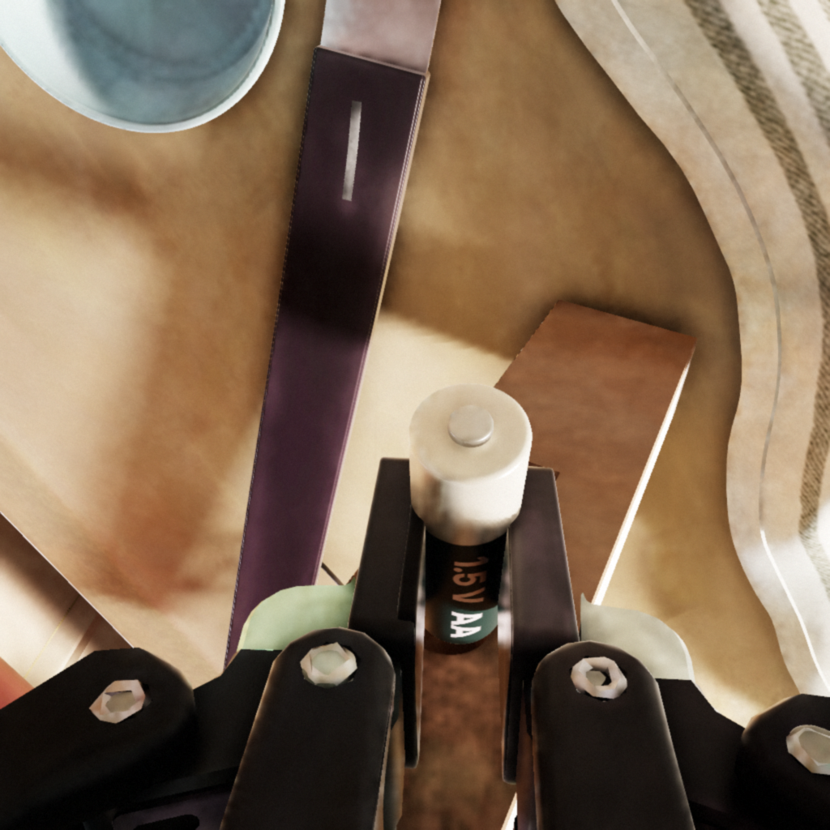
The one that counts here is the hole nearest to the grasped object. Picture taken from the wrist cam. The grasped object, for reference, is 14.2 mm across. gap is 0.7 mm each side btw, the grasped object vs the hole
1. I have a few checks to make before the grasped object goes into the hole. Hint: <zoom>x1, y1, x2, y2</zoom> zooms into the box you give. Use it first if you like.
<zoom>230, 290, 700, 760</zoom>
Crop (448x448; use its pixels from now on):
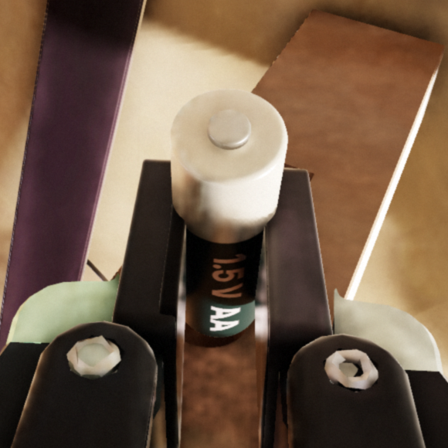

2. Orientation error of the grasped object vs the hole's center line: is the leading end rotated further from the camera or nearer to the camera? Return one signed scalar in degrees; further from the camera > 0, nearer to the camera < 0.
19

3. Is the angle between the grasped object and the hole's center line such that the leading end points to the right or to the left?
Right

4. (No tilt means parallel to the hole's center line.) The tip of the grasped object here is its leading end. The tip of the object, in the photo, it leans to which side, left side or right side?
right
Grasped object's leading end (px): [217, 299]
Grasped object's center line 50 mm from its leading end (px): [229, 127]
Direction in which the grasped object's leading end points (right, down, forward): [0.02, 0.59, 0.81]
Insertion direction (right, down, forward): [-0.08, 0.81, 0.58]
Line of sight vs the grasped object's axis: 24°
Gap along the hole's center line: 3.1 mm
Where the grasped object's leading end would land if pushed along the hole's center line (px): [215, 311]
